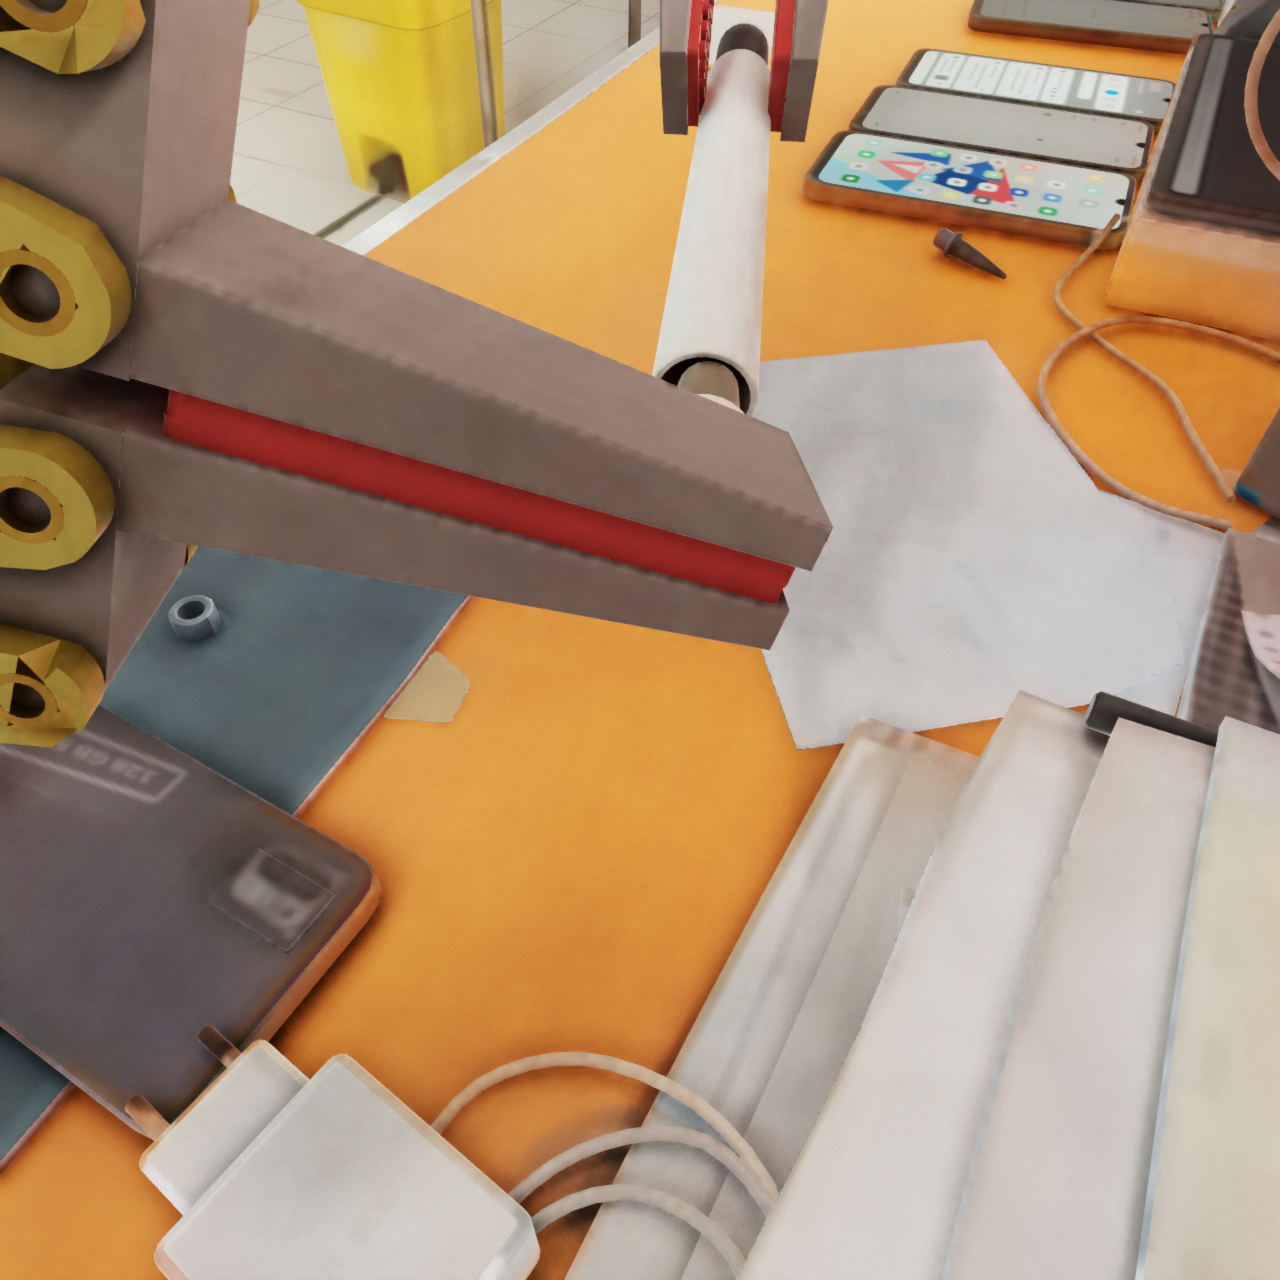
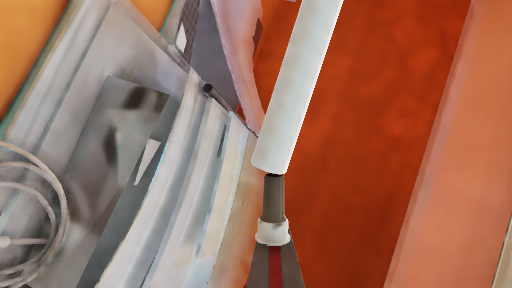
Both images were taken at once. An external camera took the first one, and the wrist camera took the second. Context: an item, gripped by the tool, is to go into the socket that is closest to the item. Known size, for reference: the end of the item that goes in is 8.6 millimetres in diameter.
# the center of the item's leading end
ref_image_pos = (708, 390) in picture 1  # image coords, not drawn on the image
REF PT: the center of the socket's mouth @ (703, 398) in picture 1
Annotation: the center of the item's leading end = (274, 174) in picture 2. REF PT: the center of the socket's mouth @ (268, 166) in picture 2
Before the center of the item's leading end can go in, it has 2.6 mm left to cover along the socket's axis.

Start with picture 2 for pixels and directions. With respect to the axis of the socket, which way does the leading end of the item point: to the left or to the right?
Left
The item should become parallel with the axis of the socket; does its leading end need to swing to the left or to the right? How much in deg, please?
15.9° right
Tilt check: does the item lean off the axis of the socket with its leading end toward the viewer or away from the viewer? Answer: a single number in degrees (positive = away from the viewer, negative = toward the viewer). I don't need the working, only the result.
3.0
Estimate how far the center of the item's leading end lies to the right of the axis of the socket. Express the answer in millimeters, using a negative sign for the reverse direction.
3.3
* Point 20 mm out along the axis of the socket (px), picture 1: (691, 494)
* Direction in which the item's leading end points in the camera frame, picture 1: [0.10, -0.55, 0.83]
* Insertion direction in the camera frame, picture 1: [0.11, -0.76, 0.64]
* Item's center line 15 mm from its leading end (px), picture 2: (273, 210)
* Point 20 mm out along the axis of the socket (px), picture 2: (254, 210)
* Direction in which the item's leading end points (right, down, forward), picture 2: [0.02, -0.99, -0.14]
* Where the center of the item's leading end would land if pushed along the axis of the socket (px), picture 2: (276, 169)
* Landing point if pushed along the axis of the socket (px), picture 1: (709, 378)
